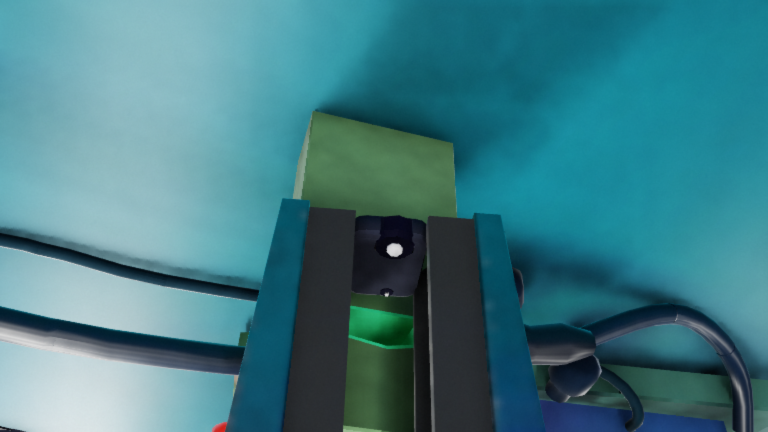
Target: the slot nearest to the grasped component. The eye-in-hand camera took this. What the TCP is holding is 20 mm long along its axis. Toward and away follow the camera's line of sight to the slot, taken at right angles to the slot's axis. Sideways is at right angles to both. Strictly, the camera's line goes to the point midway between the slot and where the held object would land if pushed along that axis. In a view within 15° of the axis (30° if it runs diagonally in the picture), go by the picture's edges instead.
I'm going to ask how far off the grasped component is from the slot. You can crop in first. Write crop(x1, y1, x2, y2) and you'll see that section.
crop(270, 190, 490, 410)
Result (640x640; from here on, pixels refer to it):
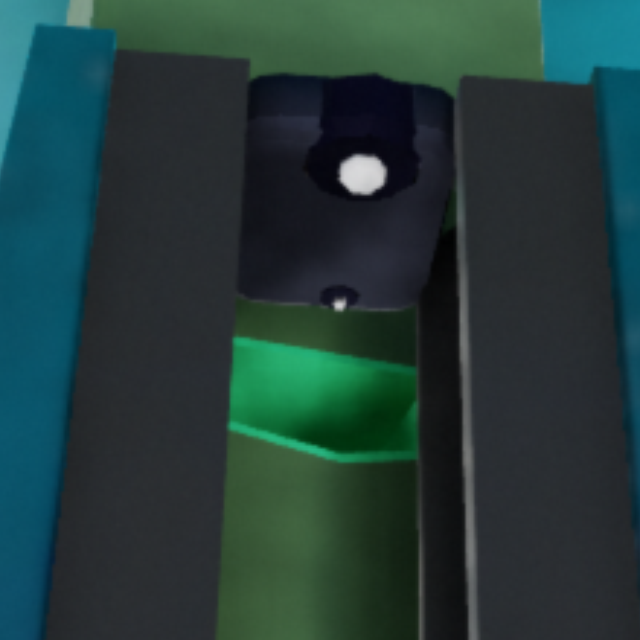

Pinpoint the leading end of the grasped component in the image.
(321, 288)

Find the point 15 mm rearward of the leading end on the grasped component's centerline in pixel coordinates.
(346, 145)

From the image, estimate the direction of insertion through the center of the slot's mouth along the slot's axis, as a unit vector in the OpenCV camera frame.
[-0.29, 0.59, 0.76]

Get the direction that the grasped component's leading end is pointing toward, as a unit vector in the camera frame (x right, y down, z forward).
[-0.10, 0.63, 0.77]

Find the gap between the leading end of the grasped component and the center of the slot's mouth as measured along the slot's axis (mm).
5 mm

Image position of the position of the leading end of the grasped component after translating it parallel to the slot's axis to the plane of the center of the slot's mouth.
(298, 330)

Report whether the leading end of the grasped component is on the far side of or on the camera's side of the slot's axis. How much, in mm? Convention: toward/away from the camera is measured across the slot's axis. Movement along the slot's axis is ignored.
Far side, 4 mm

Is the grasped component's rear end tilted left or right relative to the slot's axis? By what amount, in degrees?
Left, 10°

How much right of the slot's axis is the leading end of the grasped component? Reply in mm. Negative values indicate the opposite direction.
-4

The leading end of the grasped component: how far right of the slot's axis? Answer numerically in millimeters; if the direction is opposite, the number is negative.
-4

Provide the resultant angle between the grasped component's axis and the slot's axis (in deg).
11°
